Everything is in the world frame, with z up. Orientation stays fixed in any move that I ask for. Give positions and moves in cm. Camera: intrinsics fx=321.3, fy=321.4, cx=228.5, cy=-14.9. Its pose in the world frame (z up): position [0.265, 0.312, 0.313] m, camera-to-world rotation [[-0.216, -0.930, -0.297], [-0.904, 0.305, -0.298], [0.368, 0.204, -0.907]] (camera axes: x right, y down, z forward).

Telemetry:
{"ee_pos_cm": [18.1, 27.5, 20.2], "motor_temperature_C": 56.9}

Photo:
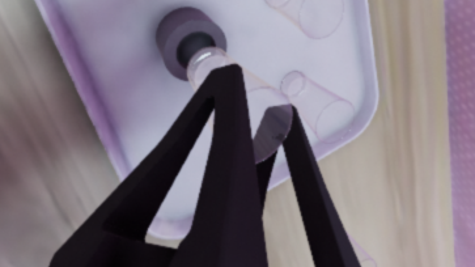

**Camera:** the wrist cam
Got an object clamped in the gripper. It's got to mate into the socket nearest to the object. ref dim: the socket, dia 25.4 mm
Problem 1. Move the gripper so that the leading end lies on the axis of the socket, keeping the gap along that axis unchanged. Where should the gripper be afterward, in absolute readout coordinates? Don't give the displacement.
[17.8, 27.4, 20.2]
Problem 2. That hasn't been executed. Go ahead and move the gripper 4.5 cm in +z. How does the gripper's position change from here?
[0.0, 0.0, 4.5]
